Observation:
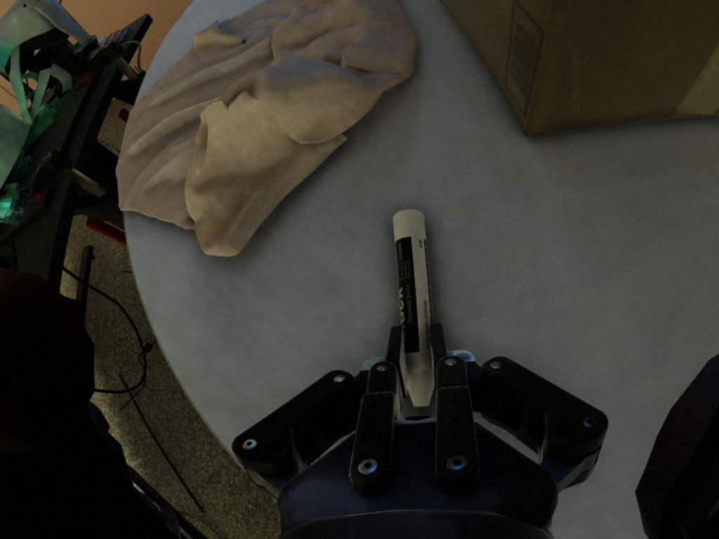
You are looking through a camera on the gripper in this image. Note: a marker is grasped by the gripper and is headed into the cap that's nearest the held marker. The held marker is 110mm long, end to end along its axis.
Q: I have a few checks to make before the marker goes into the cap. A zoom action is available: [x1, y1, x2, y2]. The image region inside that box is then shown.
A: [370, 320, 490, 440]
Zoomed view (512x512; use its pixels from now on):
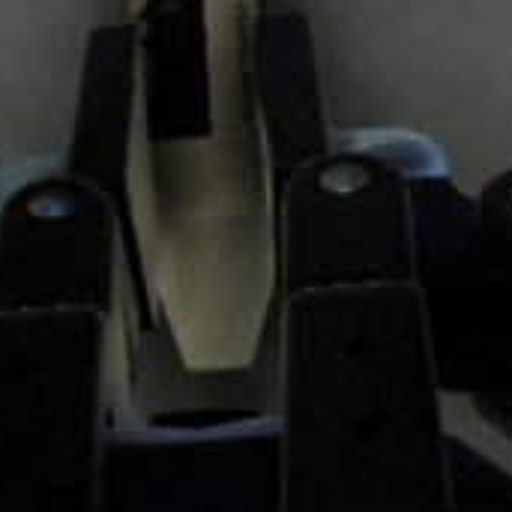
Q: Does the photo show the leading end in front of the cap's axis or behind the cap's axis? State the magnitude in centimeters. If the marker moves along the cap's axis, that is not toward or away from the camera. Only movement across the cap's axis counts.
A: Can't tell exactly from this view: probably between 0.50 cm in front and 0.80 cm behind. A closer look or another angle would help.
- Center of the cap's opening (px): [205, 418]
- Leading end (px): [218, 366]
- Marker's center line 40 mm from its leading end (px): [202, 52]
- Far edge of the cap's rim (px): [205, 411]
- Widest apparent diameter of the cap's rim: 114 px
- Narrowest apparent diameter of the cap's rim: 14 px
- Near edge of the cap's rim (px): [205, 425]
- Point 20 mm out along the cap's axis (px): [200, 263]
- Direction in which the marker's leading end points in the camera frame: [0.03, 0.95, -0.32]
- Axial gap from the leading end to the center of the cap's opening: 0.68 cm
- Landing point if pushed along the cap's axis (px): [220, 419]
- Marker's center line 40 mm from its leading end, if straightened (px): [204, 51]
